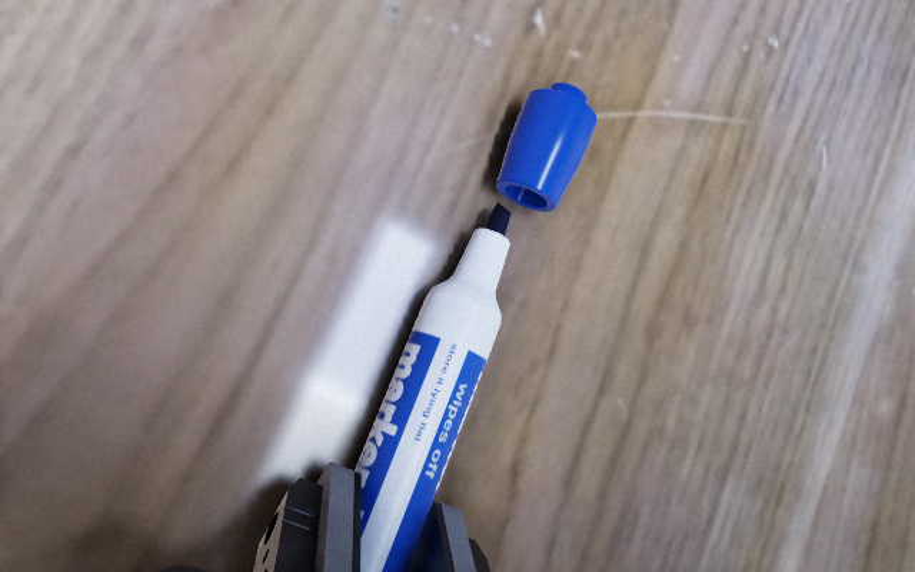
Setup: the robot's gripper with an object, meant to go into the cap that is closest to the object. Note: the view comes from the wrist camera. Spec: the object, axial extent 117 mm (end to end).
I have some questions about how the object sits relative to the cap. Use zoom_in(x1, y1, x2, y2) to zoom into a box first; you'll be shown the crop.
zoom_in(440, 140, 640, 340)
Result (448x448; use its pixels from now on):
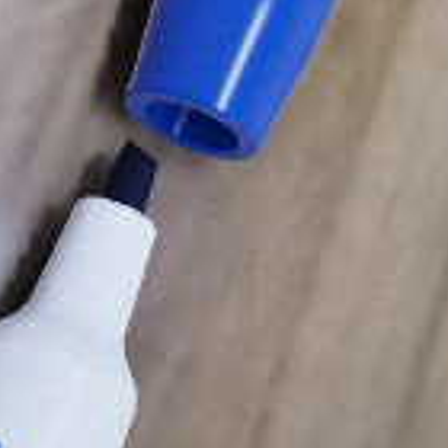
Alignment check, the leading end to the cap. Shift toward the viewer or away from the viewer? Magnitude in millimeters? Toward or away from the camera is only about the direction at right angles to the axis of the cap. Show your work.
Leading end at [139, 139], cap at [190, 127]
Gap along the axis ≈ 2.9 mm
Pushed straight in, it lands at [150, 115]
Its miss has a component of 4.1 px away from the viewer
Scale that way ≈ 3.12 px/mm
Offset = 4.1 / 3.12 = 1.3 mm
So: toward, 1.3 mm
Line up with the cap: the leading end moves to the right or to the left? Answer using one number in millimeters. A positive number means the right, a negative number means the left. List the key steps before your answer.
Leading end at [139, 139], cap at [190, 127]
Gap along the axis ≈ 2.9 mm
Pushed straight in, it lands at [150, 115]
Its miss has a component of 42.3 px to the left
Scale that way ≈ 9.52 px/mm
Offset = 42.3 / 9.52 = 4.4 mm
So: +4.4
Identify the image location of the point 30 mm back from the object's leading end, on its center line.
[35, 401]
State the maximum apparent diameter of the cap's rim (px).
102 px
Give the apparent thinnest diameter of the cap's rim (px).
34 px
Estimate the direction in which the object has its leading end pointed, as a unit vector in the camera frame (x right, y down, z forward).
[0.37, -0.91, 0.20]
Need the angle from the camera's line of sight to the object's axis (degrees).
71°
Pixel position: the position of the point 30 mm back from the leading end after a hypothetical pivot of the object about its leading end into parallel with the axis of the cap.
[29, 400]
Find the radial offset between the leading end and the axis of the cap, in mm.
4.6 mm
